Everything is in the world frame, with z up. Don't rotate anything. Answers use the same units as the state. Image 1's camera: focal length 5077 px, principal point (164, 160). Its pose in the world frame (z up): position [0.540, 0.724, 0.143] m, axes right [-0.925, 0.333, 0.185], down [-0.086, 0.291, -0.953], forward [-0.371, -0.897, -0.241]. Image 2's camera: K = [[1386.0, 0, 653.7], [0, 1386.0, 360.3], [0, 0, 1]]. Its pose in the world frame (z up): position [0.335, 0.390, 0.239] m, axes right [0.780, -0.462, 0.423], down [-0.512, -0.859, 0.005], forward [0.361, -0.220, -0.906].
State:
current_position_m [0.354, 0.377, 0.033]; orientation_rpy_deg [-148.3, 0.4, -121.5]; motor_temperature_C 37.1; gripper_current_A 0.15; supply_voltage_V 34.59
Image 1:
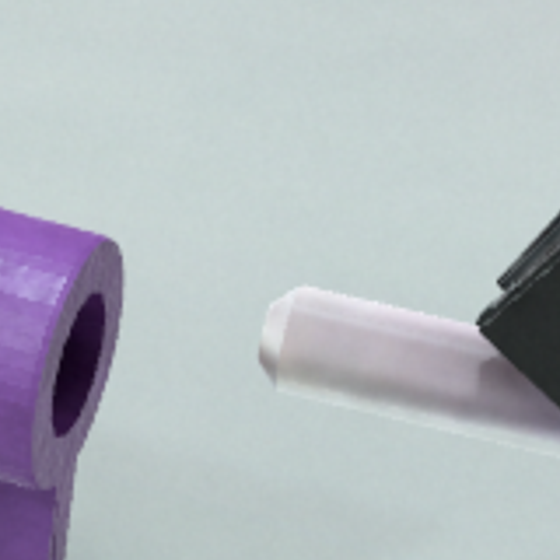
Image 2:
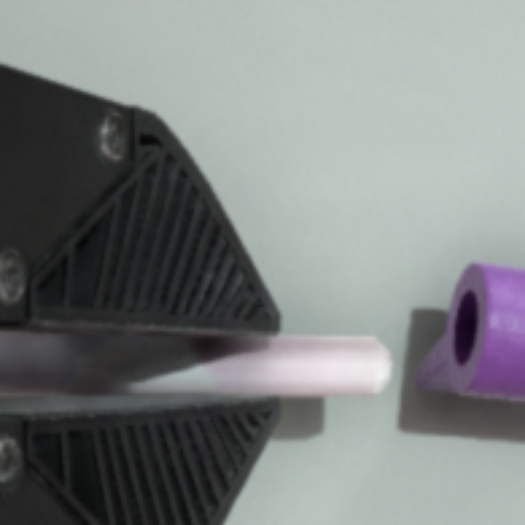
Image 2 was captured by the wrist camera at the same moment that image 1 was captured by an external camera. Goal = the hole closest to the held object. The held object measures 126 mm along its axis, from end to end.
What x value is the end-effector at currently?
0.354
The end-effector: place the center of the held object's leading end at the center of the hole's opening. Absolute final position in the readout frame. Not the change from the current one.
[0.369, 0.375, 0.029]
